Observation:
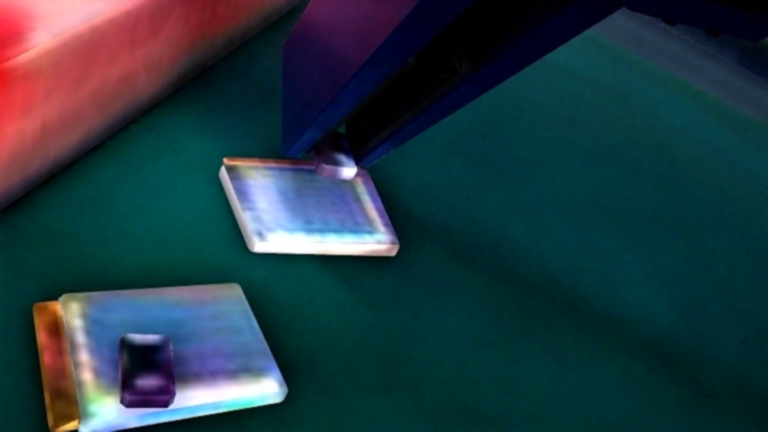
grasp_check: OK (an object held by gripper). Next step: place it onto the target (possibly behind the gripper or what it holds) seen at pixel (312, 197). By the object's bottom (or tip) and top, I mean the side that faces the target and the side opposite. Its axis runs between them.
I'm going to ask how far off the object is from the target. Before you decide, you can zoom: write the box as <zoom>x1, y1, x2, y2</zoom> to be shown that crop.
<zoom>150, 0, 520, 370</zoom>
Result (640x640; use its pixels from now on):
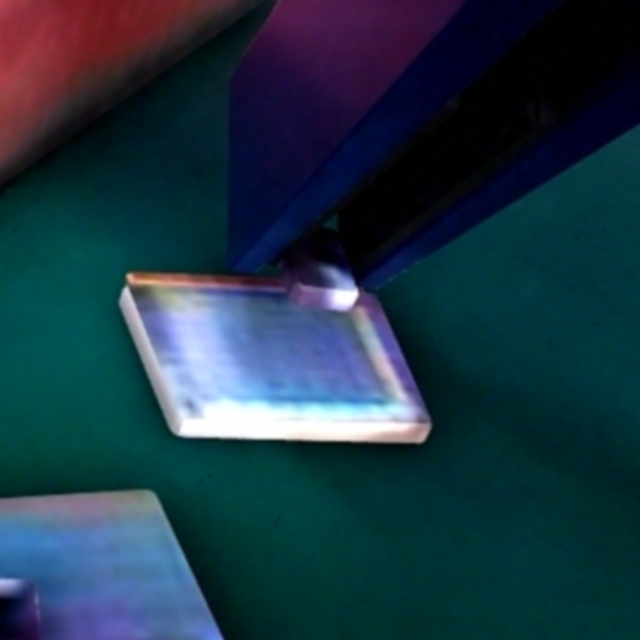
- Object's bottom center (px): (311, 273)
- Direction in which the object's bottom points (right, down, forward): [-0.36, 0.72, 0.59]
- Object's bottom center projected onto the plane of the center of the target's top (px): (274, 362)
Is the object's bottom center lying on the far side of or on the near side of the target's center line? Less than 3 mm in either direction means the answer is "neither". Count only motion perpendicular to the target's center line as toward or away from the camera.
Near side
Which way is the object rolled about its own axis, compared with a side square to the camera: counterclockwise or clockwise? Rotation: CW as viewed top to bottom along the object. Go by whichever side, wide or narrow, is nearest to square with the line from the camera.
Counterclockwise
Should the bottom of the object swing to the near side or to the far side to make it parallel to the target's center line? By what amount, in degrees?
0 deg
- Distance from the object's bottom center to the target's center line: 4.8 mm
